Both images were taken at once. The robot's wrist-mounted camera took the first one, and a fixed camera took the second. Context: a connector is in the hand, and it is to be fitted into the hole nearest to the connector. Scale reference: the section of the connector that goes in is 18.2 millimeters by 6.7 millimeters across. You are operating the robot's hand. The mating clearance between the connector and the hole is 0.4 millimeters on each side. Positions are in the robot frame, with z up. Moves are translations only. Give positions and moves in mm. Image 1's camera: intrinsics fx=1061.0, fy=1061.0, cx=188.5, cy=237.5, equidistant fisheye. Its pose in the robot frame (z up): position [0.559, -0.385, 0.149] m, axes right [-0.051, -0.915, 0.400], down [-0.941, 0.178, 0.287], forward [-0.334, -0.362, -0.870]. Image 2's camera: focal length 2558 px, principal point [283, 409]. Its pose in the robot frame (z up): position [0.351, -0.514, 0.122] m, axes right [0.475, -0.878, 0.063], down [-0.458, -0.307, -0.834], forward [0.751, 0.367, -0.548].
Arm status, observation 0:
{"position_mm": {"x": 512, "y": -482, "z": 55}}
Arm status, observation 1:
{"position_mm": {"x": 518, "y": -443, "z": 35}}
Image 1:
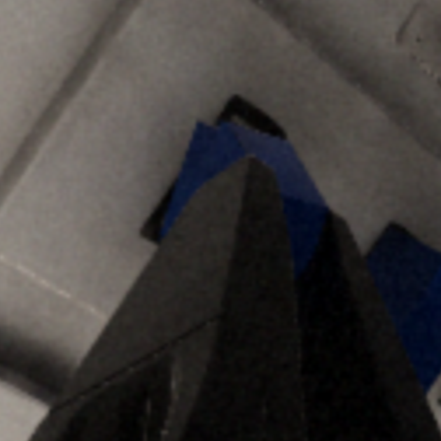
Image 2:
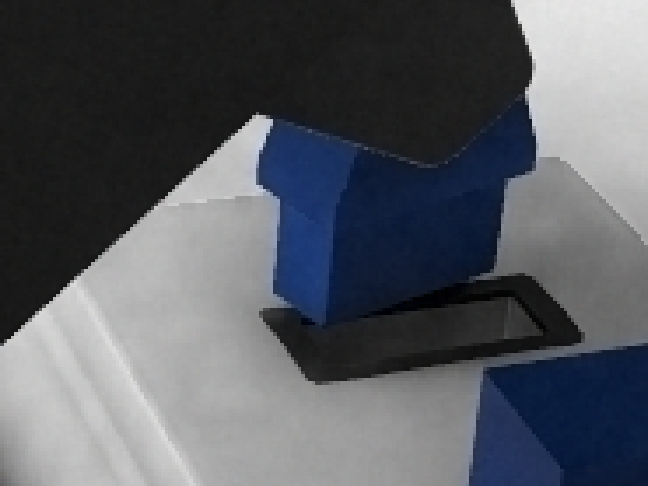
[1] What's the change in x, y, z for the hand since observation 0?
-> {"x": 6, "y": 39, "z": -20}

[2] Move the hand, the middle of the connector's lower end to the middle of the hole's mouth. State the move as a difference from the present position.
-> {"x": 0, "y": -4, "z": -3}
